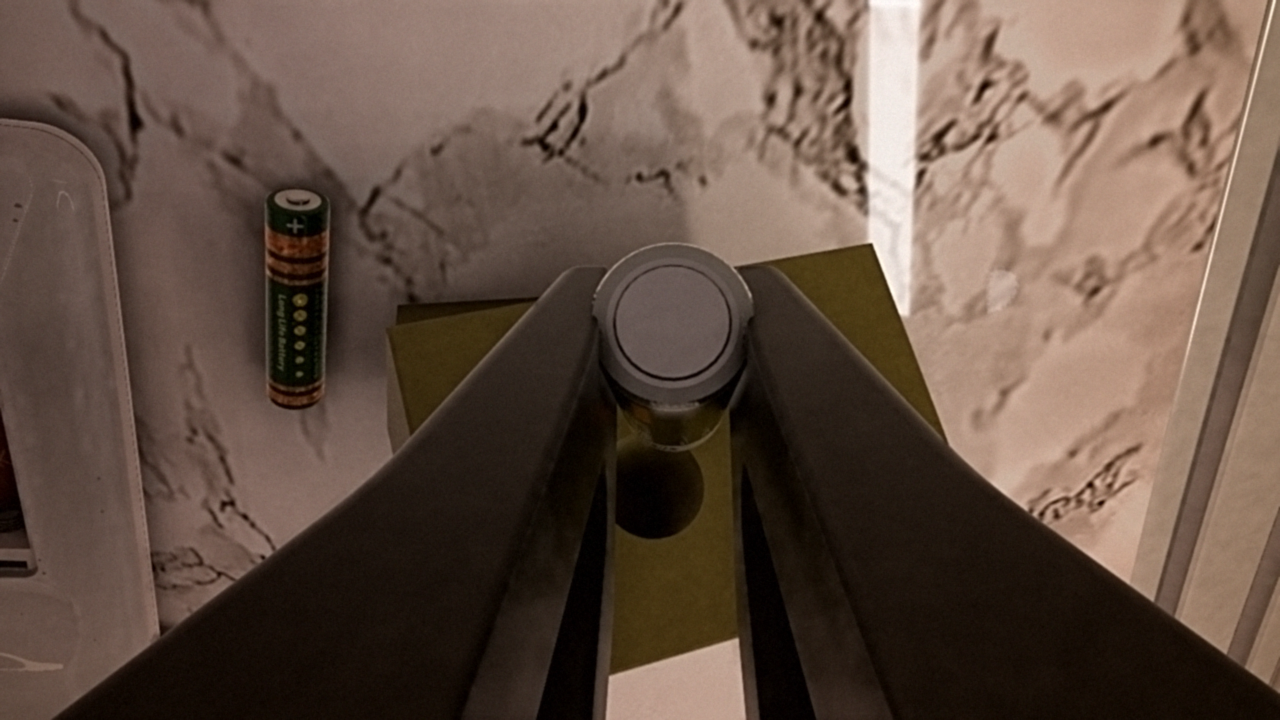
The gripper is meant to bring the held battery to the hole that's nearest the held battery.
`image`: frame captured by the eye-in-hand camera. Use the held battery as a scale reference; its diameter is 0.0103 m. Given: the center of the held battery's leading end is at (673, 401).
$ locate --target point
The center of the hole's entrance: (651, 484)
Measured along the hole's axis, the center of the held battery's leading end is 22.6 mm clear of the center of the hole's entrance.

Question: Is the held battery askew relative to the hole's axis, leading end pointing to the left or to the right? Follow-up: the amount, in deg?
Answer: 15° right

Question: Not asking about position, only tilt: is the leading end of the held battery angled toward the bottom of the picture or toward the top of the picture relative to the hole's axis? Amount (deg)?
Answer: 12° up

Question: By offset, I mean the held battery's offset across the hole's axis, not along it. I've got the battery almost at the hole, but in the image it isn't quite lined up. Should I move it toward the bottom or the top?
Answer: bottom

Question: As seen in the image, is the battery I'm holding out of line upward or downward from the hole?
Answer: upward

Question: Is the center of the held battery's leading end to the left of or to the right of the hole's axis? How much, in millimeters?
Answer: 3.1 mm left
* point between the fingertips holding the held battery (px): (672, 333)
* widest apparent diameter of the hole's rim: 110 px
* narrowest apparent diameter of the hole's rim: 103 px
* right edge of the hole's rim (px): (704, 487)
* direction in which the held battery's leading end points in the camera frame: [0.03, 0.16, 0.99]
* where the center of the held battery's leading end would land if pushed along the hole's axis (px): (626, 459)
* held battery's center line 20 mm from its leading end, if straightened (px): (734, 328)
